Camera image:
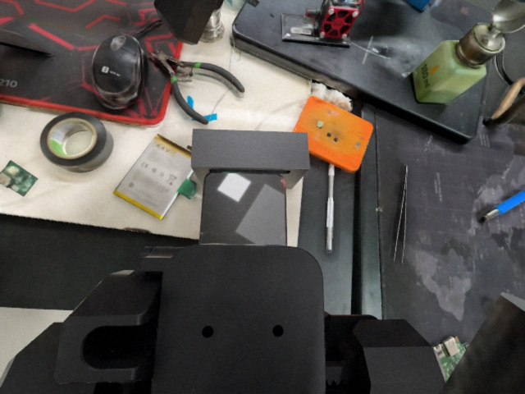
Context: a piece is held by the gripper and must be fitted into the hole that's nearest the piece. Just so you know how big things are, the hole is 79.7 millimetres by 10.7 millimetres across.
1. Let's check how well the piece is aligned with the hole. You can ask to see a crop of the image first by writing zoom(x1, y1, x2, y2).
zoom(160, 140, 320, 300)
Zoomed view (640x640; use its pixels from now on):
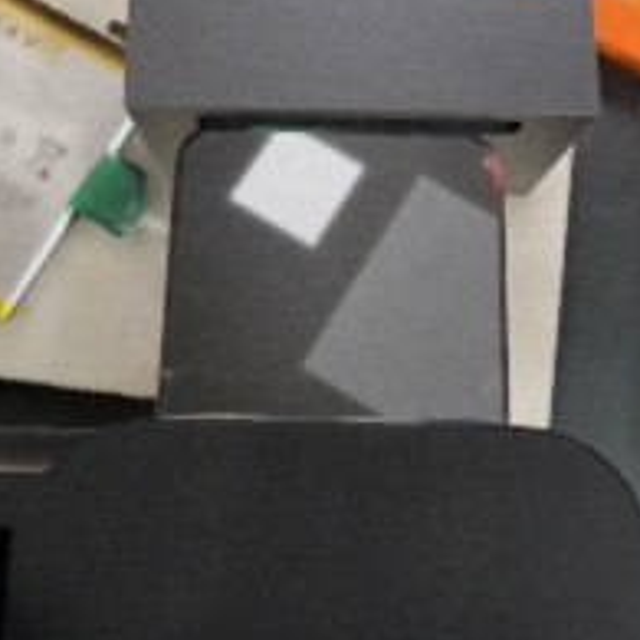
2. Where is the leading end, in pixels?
(342, 132)
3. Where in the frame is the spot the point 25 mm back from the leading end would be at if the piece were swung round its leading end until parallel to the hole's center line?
(343, 233)
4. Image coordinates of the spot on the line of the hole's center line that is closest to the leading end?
(362, 137)
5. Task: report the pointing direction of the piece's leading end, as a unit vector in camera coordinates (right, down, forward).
[0.00, -0.96, 0.27]
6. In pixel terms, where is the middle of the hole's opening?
(362, 125)
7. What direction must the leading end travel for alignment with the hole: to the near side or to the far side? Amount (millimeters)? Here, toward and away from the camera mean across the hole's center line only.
Hard to tell from this view: somewhere between 2 mm to the near side and 9 mm to the far side. A closer look or another angle would help.
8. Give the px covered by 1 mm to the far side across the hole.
1.4
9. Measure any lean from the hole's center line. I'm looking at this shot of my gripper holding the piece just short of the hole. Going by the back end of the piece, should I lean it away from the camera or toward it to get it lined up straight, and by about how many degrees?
Away from the camera, 2°
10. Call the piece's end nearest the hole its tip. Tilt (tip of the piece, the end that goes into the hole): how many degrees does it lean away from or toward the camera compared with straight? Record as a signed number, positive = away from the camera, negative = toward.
2°
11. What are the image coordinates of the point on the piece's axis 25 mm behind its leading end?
(340, 232)
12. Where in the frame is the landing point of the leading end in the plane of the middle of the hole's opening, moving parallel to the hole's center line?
(342, 119)
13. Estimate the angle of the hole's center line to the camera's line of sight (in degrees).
71
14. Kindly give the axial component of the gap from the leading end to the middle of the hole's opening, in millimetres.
3
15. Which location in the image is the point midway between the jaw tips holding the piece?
(322, 620)
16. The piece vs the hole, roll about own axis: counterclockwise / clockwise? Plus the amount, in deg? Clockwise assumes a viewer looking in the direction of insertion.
1° counterclockwise
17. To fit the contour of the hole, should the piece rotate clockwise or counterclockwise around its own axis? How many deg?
1° clockwise
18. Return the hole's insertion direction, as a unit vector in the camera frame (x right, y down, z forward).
[-0.02, -0.97, 0.23]
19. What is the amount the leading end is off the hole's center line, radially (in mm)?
6
